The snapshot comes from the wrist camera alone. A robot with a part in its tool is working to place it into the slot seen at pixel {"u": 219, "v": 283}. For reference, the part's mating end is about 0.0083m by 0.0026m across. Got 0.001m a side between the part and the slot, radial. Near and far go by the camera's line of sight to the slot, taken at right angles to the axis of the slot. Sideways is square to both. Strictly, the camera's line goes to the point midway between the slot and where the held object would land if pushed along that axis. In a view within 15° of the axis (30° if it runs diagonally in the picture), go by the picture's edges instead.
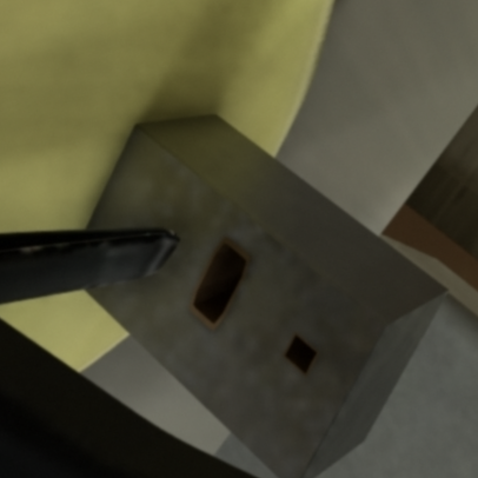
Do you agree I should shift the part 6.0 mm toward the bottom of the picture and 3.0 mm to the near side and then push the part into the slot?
Not yet. Tilt the part's tail end 6.0° toward the bottom of the picture, pivoting on its leading end. Twist it 8.0° counterclockwise, as seen from its tail end. Then make that move, and slide it straight in.
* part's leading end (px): [165, 251]
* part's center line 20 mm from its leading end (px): [70, 262]
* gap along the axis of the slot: 5.4 mm
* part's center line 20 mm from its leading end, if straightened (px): [70, 281]
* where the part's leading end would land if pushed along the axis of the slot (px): [187, 244]
